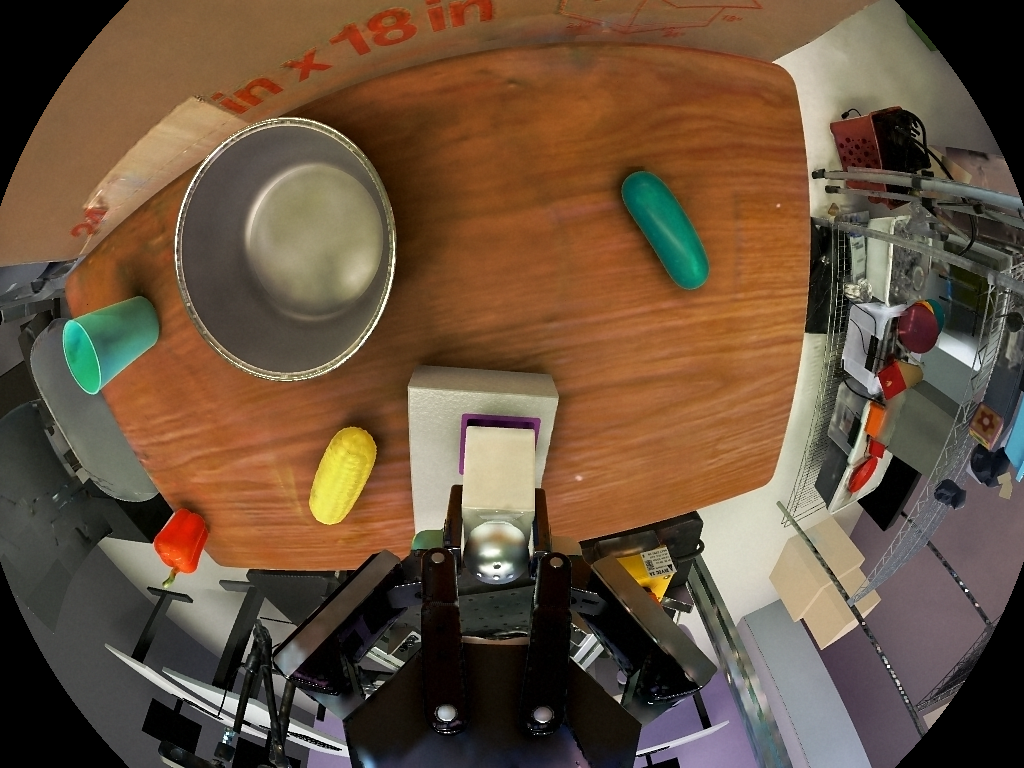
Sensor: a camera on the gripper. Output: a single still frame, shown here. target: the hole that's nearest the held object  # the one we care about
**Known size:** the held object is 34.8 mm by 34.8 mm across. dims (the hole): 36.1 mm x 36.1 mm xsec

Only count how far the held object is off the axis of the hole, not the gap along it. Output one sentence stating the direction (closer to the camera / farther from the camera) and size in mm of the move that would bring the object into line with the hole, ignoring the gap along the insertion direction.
Move it 2 mm farther from the camera.
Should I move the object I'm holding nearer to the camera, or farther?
I should move it farther.
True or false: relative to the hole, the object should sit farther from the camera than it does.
True
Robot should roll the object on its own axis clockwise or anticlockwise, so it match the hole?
clockwise
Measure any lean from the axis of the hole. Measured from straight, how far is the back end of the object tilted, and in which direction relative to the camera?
2°, toward the camera
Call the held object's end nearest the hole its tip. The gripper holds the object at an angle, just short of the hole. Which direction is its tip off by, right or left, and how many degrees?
Right, 3 degrees
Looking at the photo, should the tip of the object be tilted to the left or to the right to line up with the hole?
To the left.
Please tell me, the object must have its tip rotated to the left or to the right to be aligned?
To the left.
